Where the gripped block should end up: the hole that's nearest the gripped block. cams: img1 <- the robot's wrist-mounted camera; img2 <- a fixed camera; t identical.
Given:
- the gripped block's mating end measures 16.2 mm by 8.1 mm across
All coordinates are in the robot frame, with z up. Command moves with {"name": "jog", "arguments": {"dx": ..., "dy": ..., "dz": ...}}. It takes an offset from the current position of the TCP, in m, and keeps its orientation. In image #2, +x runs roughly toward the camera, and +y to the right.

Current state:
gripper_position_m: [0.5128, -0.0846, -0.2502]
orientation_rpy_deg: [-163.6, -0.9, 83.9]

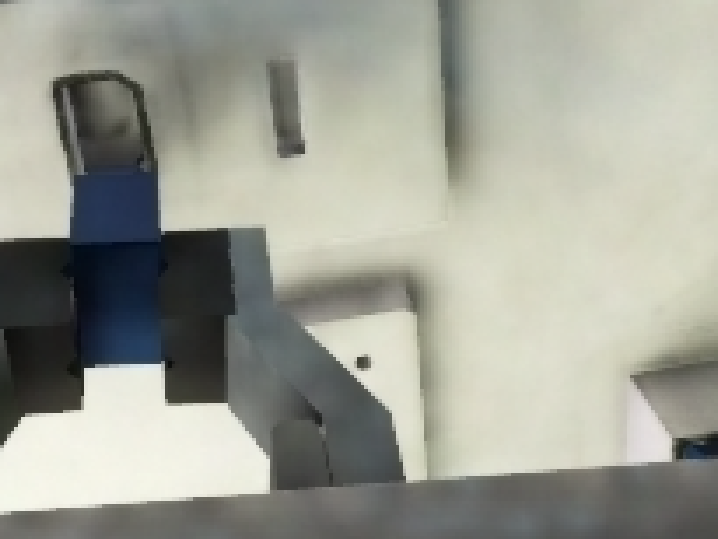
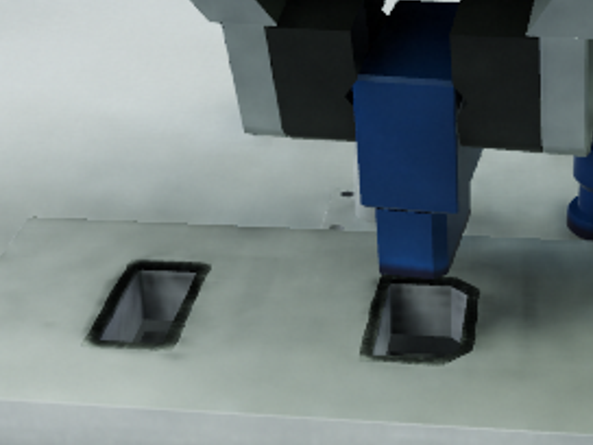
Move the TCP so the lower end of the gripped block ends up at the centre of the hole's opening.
{"name": "jog", "arguments": {"dx": -0.0055, "dy": -0.0011, "dz": -0.0141}}
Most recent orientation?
[-163.6, -0.9, 83.9]
